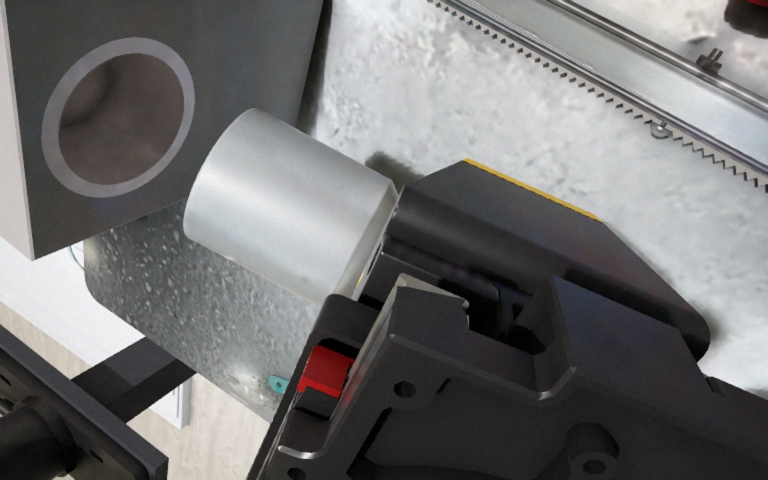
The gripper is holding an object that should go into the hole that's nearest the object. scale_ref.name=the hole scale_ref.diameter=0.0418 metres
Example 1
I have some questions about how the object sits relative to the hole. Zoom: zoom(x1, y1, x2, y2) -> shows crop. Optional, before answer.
zoom(0, 0, 470, 470)
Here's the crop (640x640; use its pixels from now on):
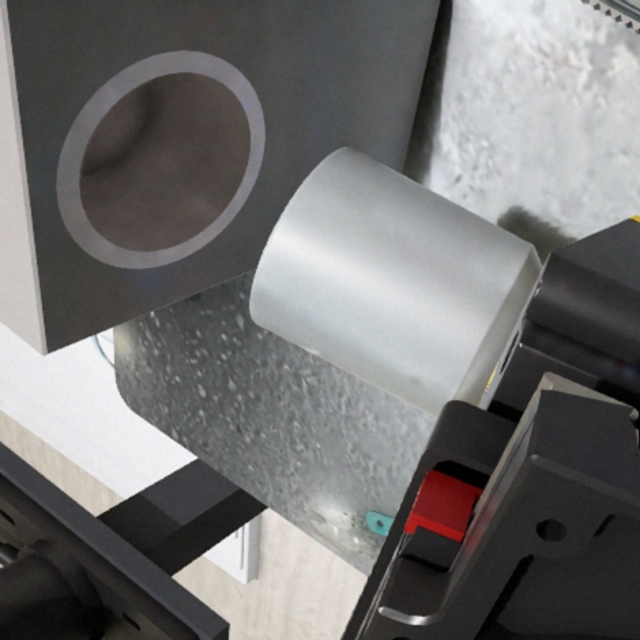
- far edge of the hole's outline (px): [230, 202]
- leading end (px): [306, 236]
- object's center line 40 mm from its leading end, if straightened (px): [460, 335]
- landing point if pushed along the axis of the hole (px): [187, 160]

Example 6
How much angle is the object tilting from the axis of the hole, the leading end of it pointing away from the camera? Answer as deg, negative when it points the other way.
-17

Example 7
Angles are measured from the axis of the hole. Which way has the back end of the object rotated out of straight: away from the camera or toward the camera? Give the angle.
Away from the camera, 17°
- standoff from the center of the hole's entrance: 35.7 mm

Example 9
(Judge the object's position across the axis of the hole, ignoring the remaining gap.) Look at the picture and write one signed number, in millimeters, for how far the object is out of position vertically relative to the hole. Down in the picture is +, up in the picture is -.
-2.8 mm

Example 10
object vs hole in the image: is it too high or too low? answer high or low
high
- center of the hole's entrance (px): [174, 166]
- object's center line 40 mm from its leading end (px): [477, 327]

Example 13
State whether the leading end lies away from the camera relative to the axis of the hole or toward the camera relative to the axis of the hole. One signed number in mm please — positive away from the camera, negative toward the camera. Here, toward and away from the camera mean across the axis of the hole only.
1.9
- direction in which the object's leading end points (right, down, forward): [-0.88, -0.47, -0.04]
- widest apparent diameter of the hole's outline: 195 px
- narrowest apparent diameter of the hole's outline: 152 px
